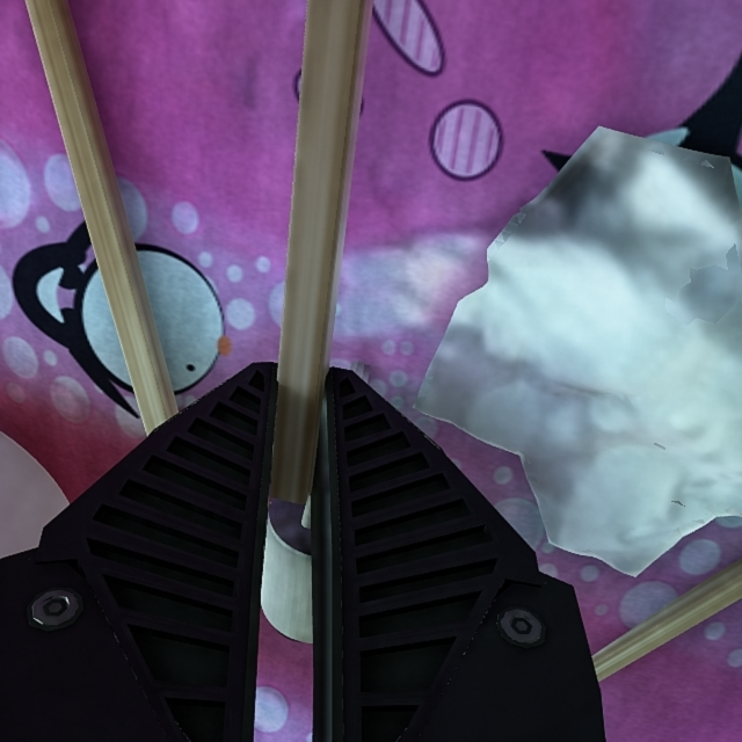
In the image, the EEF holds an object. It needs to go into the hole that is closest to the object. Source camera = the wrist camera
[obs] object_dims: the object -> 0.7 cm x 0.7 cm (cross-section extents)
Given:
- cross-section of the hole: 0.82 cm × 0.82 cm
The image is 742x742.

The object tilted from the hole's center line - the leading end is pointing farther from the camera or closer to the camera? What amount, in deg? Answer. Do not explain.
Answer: 0.4 degrees farther
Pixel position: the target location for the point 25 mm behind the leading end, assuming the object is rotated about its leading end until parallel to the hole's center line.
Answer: [303, 378]
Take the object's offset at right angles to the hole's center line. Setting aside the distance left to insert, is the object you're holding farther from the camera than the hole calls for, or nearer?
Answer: Farther
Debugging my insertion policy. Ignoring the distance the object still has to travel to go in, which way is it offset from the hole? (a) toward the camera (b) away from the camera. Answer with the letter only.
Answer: b
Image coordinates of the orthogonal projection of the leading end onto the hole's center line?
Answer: [329, 504]
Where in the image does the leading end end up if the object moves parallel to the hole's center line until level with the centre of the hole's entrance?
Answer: [289, 505]
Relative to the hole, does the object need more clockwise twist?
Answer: No.
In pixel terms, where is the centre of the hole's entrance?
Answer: [327, 514]
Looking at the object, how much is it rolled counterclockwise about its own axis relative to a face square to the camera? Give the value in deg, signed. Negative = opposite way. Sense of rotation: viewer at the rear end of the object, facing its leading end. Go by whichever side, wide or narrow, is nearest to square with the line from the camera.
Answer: -11.8
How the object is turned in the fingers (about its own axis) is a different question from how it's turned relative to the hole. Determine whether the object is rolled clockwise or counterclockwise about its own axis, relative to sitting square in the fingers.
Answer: Clockwise
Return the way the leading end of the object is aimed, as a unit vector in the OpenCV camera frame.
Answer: [-0.13, 0.81, 0.57]
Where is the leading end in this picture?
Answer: [290, 496]
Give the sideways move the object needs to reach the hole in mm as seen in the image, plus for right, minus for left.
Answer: +6.7 mm
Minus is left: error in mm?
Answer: -6.7 mm
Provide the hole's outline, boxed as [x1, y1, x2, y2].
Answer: [300, 493, 353, 535]
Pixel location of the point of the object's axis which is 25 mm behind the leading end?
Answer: [302, 379]
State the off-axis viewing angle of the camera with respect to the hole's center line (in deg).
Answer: 45.3
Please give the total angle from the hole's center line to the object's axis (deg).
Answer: 0.5
